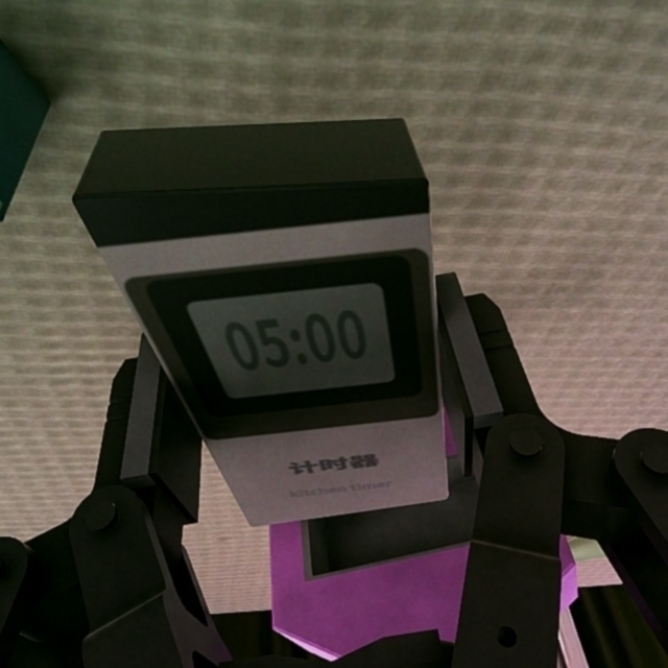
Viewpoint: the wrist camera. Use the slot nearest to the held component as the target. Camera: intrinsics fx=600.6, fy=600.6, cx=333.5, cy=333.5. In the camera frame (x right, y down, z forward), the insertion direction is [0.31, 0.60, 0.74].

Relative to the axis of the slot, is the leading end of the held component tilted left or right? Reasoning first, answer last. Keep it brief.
Leading end at (345, 479)
50 mm back along its center line: (319, 359)
If it were straight, that would be at (277, 383)
The difference has a component of 40.3 px right
At about 4.3 px/mm, that's 40.3 / 4.3 = 9.4 mm
Its rear end leans asin(9.4 / 50) = 11° that way, so its leading end points left
Final answer: left
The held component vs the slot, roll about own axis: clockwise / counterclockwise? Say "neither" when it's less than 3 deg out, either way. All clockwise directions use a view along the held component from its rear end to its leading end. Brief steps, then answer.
Across its leading end, its midline runs from (250, 492) to (440, 465)
Matched to the slot, that would run from (250, 493) to (440, 465)
So it's rolled about 0°
Final answer: neither
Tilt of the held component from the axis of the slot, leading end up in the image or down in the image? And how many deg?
down, 6 deg
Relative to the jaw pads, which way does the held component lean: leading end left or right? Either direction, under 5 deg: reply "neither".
neither
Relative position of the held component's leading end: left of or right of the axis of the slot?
left
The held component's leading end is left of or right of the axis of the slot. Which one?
left
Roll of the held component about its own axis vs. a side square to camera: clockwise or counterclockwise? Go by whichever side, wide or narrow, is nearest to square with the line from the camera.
clockwise
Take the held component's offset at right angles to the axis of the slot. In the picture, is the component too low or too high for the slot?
It's too high in the picture.
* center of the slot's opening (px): (401, 512)
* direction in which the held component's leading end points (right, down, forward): [0.13, 0.70, 0.70]
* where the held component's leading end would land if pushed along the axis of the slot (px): (363, 505)
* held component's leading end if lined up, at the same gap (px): (384, 485)
